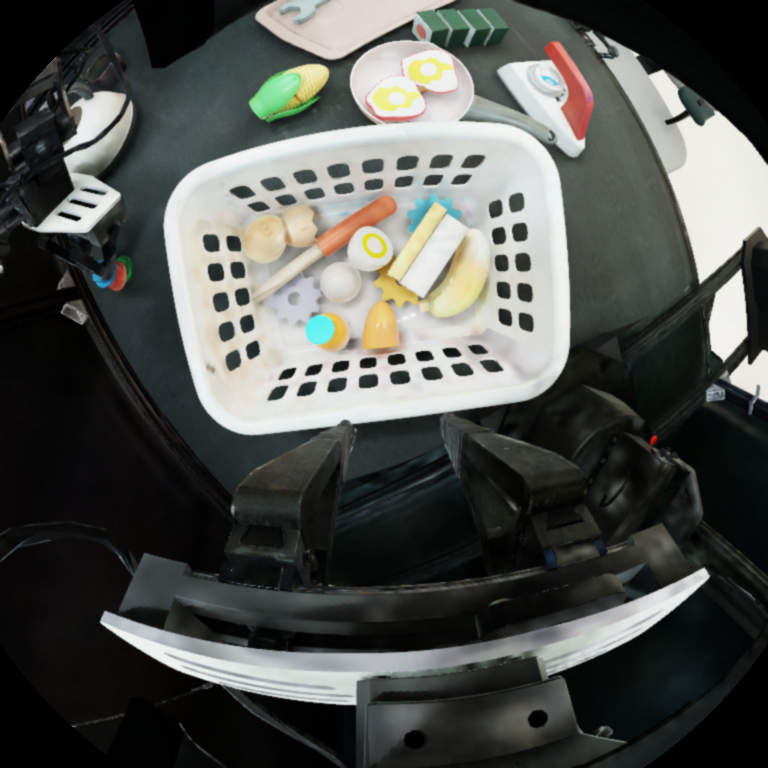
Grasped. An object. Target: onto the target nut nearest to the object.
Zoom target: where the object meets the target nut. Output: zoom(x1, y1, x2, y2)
zoom(70, 230, 170, 330)
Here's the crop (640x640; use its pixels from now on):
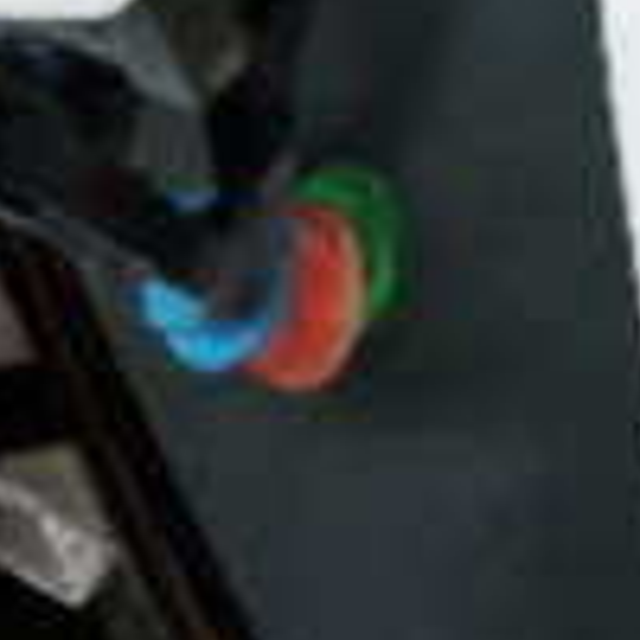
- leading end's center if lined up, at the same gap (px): (224,305)
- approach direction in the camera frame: [-0.03, -0.34, 0.94]
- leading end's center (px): (232,273)
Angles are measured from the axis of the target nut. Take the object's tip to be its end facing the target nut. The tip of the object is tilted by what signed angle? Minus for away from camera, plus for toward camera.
-5°
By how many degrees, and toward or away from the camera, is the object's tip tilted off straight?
5 degrees, away from the camera.
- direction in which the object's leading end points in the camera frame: [-0.14, -0.09, 0.99]
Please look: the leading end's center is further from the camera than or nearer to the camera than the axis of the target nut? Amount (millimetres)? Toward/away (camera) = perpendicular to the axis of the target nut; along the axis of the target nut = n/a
nearer, 2.3 mm
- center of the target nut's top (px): (257,301)
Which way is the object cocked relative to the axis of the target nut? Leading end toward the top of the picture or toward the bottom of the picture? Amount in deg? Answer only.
down, 15°
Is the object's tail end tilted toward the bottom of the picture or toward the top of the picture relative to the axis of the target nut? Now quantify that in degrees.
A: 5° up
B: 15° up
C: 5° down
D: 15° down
B
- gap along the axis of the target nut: 8.7 mm
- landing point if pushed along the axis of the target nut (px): (265,269)
